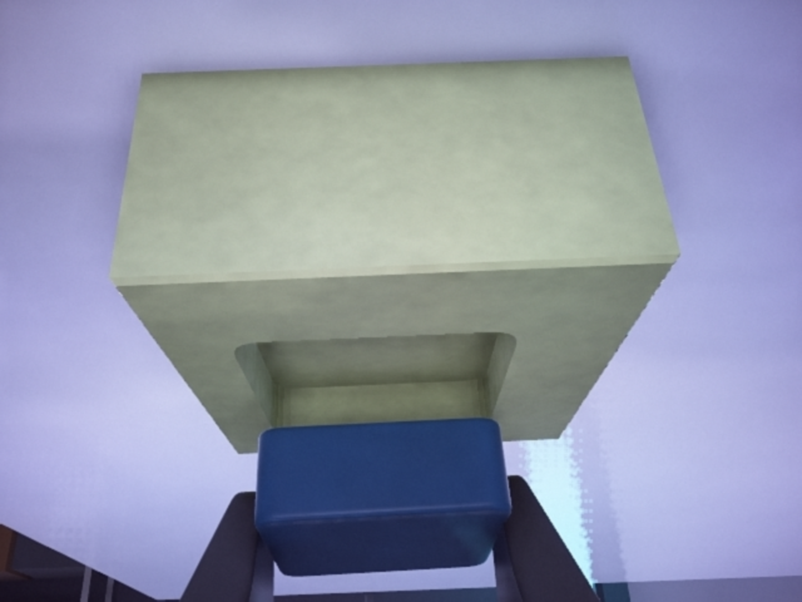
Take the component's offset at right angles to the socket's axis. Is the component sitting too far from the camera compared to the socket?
Yes
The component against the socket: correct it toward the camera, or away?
toward the camera
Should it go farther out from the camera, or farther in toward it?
Farther in toward the camera, 12.1 mm.
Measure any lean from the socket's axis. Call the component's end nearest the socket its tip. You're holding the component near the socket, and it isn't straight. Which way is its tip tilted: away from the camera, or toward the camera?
away
